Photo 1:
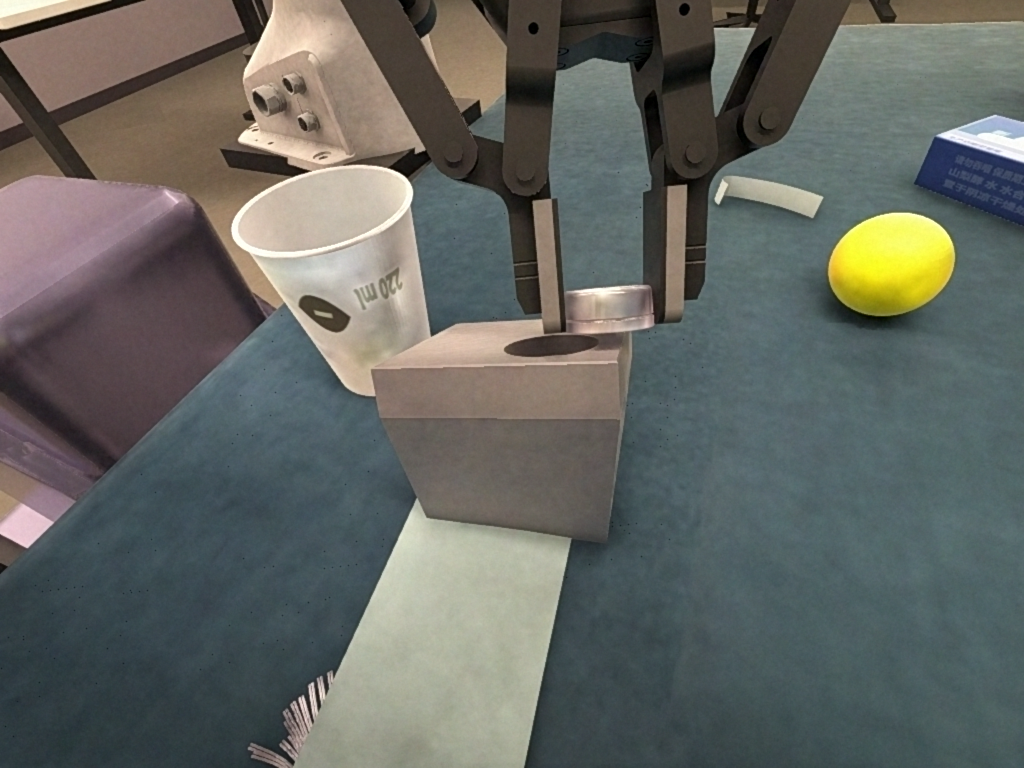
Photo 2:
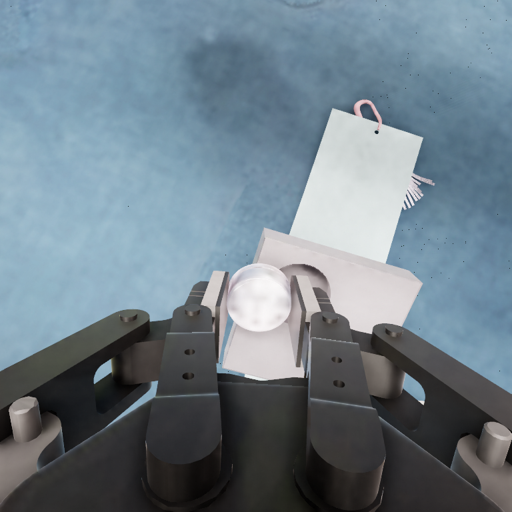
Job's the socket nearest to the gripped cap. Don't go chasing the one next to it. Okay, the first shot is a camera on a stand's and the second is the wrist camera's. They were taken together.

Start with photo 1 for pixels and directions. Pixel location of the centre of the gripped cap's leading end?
(607, 328)
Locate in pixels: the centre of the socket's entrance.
(550, 344)
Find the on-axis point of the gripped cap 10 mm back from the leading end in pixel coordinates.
(605, 295)
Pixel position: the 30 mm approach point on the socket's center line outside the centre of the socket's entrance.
(543, 247)
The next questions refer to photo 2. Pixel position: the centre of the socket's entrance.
(297, 294)
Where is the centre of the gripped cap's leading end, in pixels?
(259, 291)
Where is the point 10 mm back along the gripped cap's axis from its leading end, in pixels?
(259, 303)
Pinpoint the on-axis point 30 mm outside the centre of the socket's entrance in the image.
(305, 328)
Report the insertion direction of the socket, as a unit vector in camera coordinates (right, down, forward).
[0.00, -0.32, 0.95]
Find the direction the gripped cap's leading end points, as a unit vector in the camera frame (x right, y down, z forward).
[0.02, -0.42, 0.91]
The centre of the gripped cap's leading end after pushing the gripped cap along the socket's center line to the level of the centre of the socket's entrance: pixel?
(259, 287)
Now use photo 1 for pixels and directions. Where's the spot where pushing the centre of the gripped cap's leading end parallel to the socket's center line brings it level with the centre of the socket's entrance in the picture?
(608, 341)
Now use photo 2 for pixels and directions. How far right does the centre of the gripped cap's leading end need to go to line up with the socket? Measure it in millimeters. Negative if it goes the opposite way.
+17
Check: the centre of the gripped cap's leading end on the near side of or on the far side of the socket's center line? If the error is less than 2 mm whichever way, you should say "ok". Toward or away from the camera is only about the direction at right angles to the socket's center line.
near side
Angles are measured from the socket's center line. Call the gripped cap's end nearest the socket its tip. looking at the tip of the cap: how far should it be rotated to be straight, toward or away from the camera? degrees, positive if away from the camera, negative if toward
+5°
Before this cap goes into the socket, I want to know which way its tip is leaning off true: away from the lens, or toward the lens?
Toward the lens
